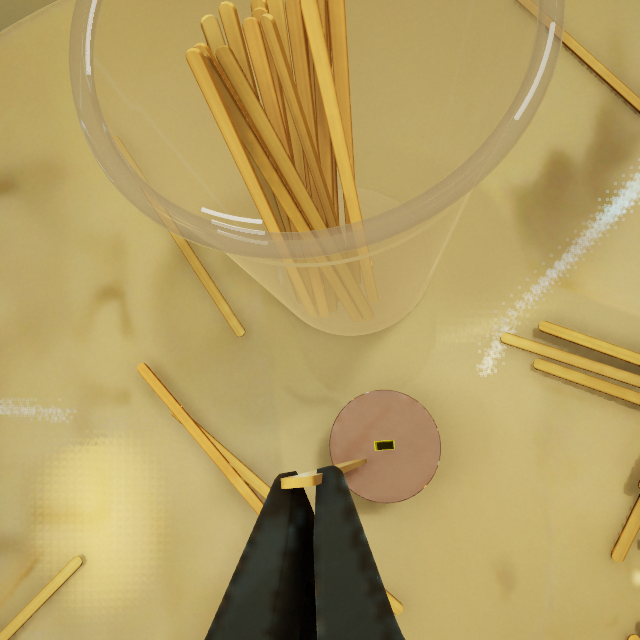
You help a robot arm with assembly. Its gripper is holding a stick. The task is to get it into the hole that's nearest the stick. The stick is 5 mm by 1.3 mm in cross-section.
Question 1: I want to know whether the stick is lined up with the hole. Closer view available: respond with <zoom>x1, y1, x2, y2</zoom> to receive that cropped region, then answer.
<zoom>310, 400, 420, 510</zoom>
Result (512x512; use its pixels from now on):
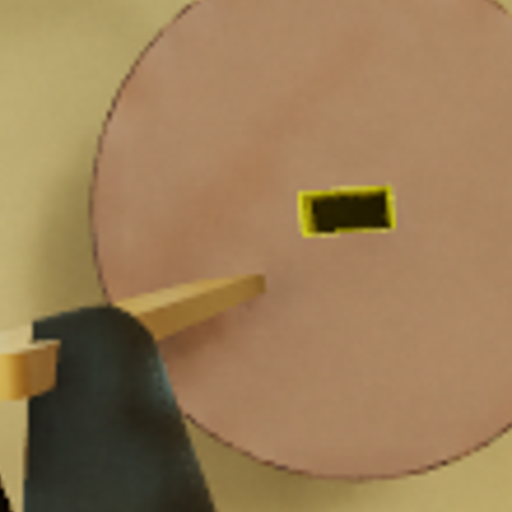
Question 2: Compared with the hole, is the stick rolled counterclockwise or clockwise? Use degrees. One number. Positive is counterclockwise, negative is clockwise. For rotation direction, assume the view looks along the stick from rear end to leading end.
1
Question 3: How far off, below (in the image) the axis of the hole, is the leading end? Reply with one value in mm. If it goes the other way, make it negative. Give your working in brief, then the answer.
Leading end at (234, 285), hole at (346, 210)
Gap along the axis ≈ 1.4 mm
Pushed straight in, it lands at (235, 284)
Its miss has a component of 74.3 px down in the image
Scale that way ≈ 13.09 px/mm
Offset = 74.3 / 13.09 = 5.7 mm
Final answer: 5.7
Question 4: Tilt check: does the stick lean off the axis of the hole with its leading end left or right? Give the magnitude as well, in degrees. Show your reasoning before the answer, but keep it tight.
Leading end at (234, 285)
50 mm back along its center line: (180, 303)
If it were straight, that would be at (191, 303)
The difference has a component of 11.1 px left
At about 16.83 px/mm, that's 11.1 / 16.83 = 0.7 mm
Its rear end leans asin(0.7 / 50) = 1° that way, so its leading end points right
Final answer: Right, 1 deg
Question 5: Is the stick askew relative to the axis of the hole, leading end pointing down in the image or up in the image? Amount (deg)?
0 deg
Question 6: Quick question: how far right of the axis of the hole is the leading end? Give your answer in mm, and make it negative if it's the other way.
-8.8
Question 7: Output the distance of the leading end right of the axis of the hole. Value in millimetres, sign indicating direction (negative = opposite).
-8.8
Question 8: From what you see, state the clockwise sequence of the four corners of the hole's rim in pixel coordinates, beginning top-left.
(301, 194), (388, 186), (392, 227), (305, 234)
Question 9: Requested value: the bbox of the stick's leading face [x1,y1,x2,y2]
[204, 273, 265, 296]
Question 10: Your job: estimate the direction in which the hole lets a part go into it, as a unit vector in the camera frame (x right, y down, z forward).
[0.12, 0.22, 0.97]
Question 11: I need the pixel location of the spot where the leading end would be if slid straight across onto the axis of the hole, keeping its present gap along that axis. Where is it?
(346, 210)
